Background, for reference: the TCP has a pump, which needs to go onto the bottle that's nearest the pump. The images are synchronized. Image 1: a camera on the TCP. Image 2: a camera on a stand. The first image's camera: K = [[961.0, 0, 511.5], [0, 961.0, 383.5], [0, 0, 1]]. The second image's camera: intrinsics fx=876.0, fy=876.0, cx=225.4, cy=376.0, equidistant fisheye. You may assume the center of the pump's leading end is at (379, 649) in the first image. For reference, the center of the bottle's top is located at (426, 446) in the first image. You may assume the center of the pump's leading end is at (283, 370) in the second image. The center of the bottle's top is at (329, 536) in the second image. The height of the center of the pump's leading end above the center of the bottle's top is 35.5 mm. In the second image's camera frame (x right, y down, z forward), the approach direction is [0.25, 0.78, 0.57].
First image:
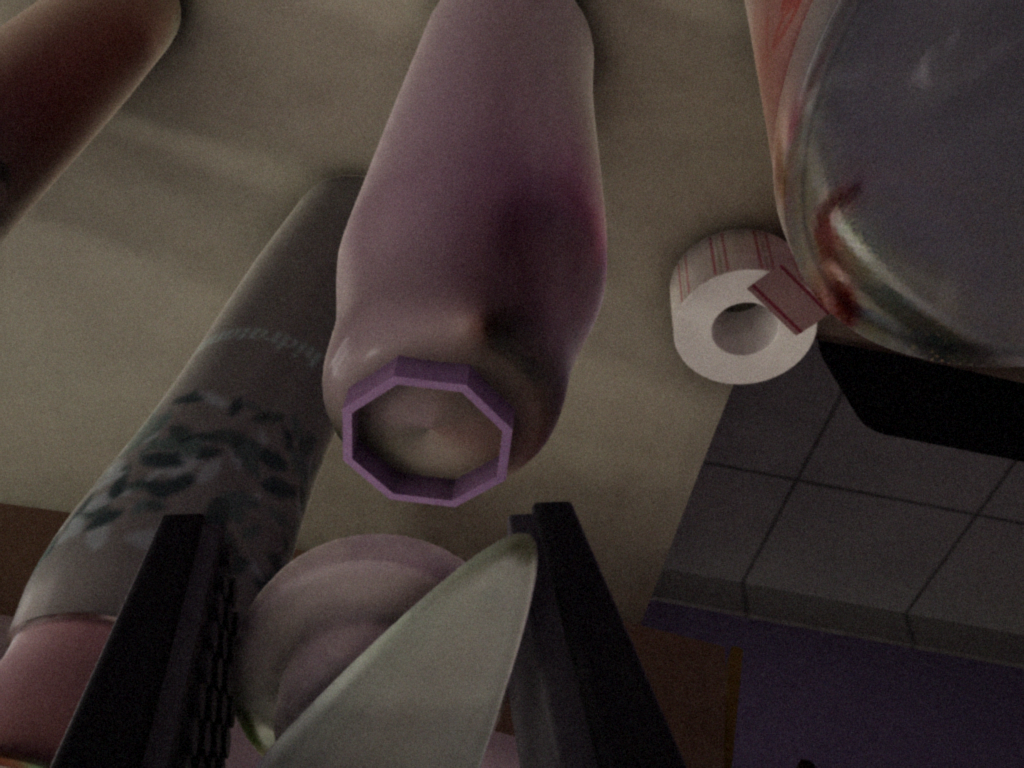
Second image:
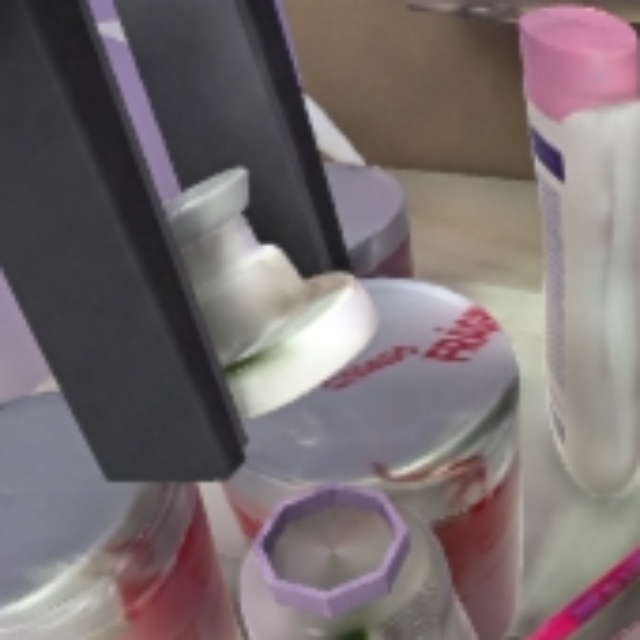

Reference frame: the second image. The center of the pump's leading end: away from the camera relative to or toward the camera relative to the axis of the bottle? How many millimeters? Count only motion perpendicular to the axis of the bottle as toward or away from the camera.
0.0 mm

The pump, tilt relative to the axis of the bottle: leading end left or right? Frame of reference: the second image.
Right

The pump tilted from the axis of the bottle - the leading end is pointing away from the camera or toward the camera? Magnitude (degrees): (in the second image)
Toward, 19 degrees

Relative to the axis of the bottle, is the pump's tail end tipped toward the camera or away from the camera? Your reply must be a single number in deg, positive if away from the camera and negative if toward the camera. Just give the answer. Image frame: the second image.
19
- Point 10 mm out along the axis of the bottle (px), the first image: (415, 495)
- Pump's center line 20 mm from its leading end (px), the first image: (369, 762)
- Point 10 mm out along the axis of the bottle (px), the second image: (318, 495)
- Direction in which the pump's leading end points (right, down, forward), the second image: [0.50, 0.83, 0.25]
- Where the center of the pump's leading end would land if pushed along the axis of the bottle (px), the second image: (328, 536)
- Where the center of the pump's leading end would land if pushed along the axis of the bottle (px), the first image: (425, 445)
